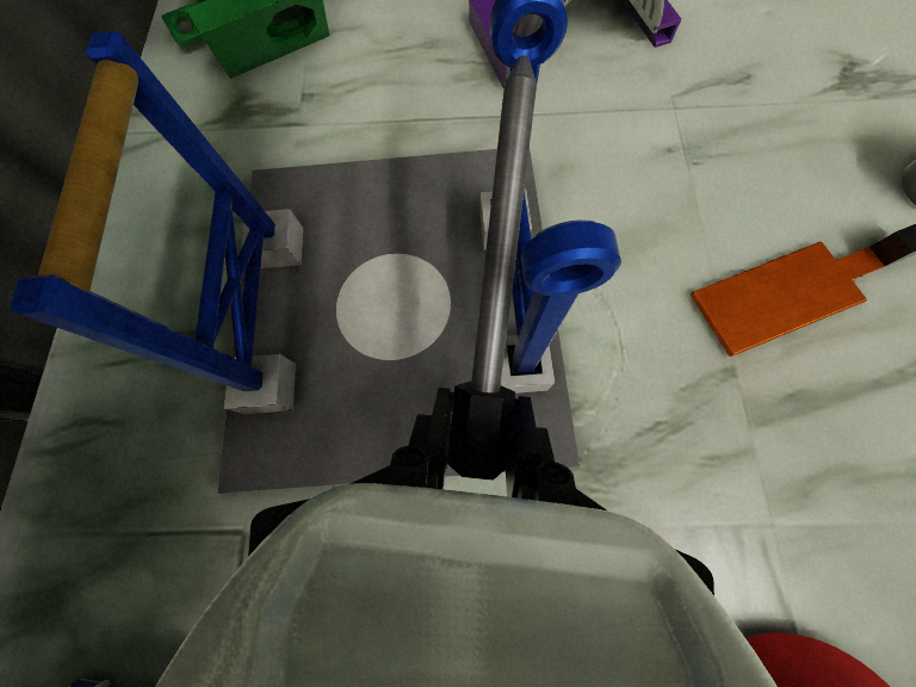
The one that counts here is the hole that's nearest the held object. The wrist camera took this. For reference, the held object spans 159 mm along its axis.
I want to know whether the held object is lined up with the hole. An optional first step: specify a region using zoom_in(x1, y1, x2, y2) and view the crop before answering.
zoom_in(420, 0, 620, 200)
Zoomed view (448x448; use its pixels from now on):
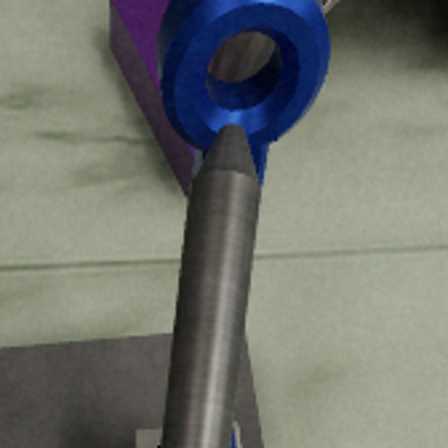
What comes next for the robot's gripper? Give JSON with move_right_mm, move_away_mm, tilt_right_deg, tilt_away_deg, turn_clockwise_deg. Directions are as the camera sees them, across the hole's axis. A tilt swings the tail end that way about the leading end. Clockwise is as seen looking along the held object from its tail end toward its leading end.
{"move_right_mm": 3.4, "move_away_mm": 0.2, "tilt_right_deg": 17, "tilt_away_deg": -22, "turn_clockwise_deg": 0}
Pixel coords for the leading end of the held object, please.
(232, 129)
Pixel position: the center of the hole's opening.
(245, 83)
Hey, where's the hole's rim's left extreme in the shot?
(196, 102)
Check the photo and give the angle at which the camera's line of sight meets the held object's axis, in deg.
62°
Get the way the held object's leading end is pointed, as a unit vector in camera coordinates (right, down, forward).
[0.10, -0.99, -0.14]
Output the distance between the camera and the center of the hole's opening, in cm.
18.9 cm
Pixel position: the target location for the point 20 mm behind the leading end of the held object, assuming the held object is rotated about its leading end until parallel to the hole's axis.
(247, 222)
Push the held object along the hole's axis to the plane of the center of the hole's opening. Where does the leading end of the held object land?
(225, 90)
